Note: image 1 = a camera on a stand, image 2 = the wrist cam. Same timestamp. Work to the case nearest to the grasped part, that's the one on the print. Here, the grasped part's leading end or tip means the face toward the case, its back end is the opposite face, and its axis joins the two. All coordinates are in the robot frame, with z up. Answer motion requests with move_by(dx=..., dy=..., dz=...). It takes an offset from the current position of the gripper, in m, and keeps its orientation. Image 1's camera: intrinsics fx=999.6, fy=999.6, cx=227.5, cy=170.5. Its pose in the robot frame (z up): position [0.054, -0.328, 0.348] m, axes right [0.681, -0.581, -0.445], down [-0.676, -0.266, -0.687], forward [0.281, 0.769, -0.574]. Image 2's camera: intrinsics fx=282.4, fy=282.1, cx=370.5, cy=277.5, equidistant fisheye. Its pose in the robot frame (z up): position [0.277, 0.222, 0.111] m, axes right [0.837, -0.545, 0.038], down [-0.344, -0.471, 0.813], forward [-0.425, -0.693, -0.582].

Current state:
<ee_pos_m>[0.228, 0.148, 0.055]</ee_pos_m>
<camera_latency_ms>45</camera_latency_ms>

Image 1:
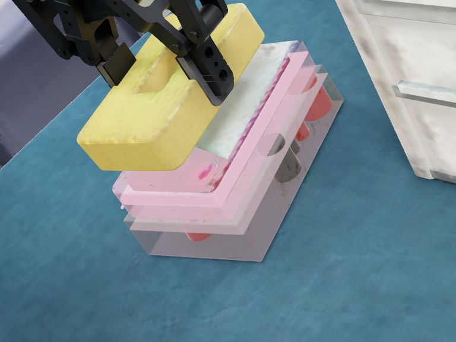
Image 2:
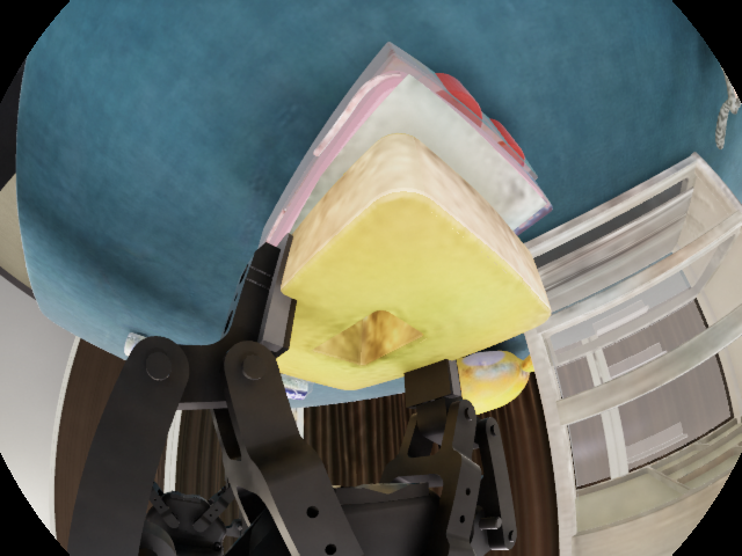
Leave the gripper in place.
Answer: move_by(dx=0.000, dy=0.000, dz=0.000)

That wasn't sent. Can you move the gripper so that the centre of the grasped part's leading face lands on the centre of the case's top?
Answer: move_by(dx=0.006, dy=-0.005, dz=-0.014)
